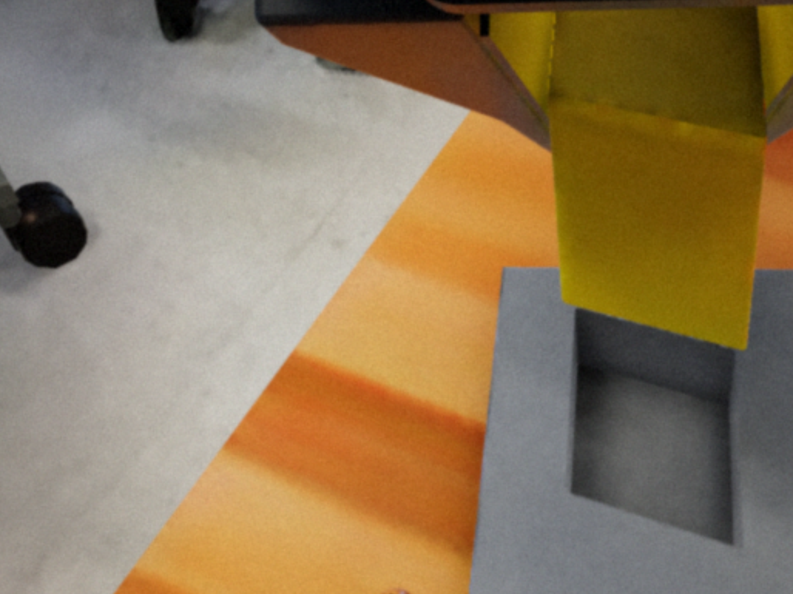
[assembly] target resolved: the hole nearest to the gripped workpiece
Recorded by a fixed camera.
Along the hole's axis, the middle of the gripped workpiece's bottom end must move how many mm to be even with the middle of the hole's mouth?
44.3 mm

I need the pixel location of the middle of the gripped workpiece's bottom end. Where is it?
(652, 234)

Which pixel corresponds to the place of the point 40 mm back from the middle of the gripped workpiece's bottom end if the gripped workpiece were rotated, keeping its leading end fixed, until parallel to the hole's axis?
(658, 31)

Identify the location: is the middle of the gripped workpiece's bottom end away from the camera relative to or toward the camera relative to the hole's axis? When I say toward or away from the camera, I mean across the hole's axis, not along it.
away

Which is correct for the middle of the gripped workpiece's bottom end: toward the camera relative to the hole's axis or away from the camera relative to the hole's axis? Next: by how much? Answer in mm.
away, 5.2 mm

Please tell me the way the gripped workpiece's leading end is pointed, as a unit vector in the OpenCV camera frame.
[0.11, 0.64, 0.76]

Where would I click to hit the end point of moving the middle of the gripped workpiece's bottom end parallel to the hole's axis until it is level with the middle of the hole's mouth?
(647, 394)

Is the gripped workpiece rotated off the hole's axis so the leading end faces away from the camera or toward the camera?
toward

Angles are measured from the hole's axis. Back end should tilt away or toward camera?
toward

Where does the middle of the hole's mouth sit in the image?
(652, 418)
